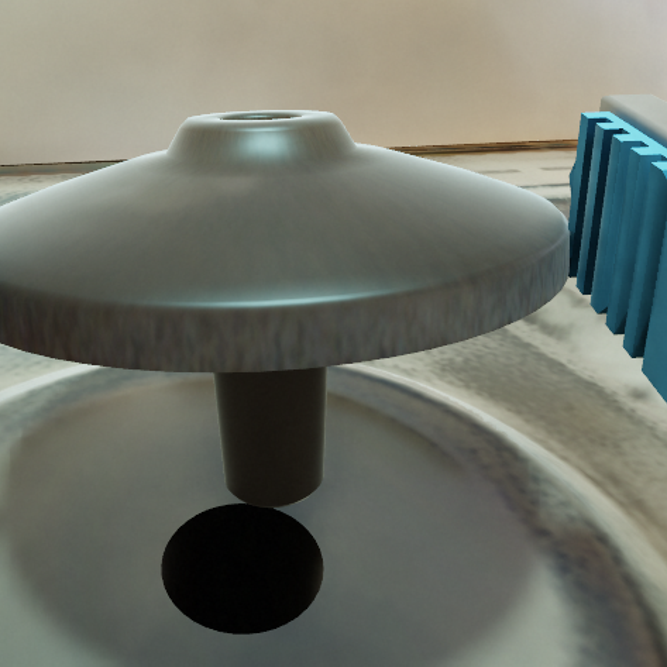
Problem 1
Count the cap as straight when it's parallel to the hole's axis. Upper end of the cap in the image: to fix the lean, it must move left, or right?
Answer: right

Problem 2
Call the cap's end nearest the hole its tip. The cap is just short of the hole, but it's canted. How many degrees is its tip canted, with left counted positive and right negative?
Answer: -7°

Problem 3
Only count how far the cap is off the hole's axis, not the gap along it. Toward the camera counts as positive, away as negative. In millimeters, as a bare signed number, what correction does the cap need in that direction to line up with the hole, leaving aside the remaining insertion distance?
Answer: 12.2

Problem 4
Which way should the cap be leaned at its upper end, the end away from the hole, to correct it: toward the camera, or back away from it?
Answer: Toward the camera

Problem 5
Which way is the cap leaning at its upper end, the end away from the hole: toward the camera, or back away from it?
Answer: Back away from it

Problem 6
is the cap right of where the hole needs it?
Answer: yes
